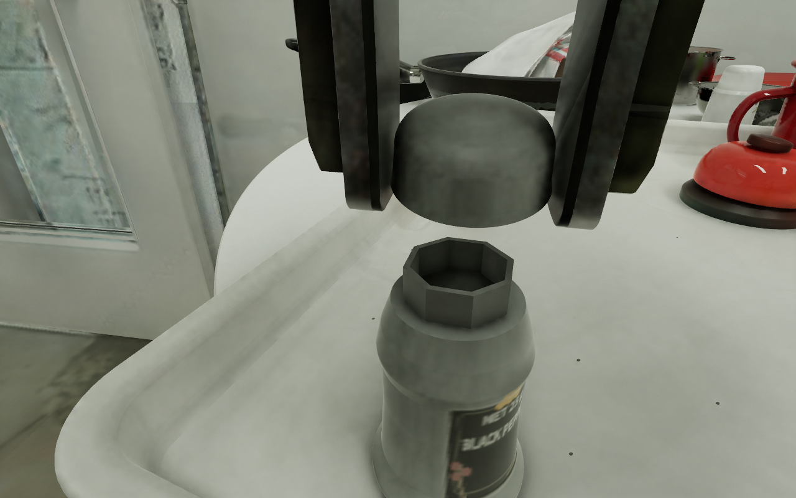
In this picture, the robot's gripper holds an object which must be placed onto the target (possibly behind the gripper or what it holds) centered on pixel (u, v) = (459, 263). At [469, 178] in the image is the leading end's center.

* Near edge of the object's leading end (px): [466, 227]
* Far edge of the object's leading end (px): [472, 141]
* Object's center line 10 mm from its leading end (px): [474, 130]
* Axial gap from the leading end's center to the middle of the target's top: 0.0204 m
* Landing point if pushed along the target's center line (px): [463, 267]
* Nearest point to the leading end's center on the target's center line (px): [464, 175]

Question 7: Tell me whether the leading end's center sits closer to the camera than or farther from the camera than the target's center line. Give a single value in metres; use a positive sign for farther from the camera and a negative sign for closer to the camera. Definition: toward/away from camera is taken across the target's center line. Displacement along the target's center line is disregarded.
-0.0015

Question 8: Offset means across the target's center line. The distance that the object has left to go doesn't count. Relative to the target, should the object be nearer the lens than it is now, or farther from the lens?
Farther

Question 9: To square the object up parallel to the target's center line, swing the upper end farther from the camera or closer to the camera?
Farther

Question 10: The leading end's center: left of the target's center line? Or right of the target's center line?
Right

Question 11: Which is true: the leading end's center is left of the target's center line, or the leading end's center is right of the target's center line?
Right
